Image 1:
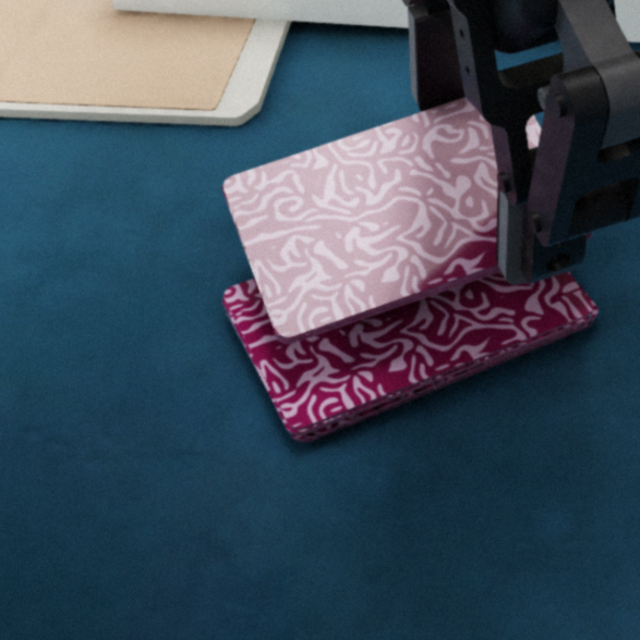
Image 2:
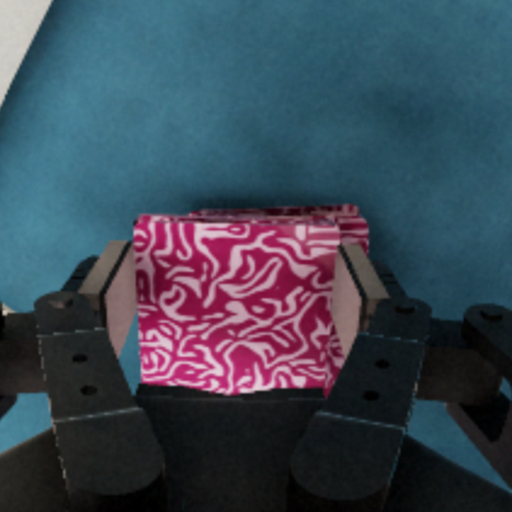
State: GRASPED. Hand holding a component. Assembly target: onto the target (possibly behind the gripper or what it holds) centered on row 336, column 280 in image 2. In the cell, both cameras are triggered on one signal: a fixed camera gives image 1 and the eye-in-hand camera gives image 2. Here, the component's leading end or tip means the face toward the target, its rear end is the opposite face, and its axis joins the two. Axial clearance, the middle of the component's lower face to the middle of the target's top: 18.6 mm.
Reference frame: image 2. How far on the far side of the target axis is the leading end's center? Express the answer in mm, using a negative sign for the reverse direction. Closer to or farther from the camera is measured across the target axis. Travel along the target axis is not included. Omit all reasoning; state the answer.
-4
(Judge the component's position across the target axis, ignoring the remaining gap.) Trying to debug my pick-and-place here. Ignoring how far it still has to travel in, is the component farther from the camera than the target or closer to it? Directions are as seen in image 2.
Closer
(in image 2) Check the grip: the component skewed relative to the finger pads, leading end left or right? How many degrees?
Hard to tell from this view: probably between 28° left and 8° right. I'd look again from closer, or from another side.
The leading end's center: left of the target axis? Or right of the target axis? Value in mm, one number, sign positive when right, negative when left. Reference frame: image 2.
-15
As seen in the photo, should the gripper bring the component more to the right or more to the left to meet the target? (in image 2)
It should bring it more to the right.
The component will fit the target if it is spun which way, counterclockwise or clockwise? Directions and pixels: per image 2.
counterclockwise
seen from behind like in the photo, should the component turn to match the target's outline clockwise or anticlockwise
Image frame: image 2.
anticlockwise
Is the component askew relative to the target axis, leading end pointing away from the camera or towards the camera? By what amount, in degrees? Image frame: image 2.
Towards, 1°
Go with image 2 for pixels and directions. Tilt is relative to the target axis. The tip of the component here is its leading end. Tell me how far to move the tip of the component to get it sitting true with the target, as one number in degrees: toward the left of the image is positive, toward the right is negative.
-10°
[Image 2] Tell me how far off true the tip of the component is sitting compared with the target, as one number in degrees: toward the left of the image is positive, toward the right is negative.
10°
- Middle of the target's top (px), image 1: (404, 301)
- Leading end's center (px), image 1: (404, 212)
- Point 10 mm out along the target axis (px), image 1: (400, 275)
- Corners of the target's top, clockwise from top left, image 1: (218, 290), (503, 185), (600, 312), (290, 434)
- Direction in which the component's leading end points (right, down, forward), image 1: [0.11, 0.61, 0.79]
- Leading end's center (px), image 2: (231, 344)
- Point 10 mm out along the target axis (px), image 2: (277, 351)
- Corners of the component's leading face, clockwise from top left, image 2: (133, 211), (337, 216), (309, 440), (146, 435)
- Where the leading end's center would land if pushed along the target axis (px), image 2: (241, 315)
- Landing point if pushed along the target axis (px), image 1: (411, 261)
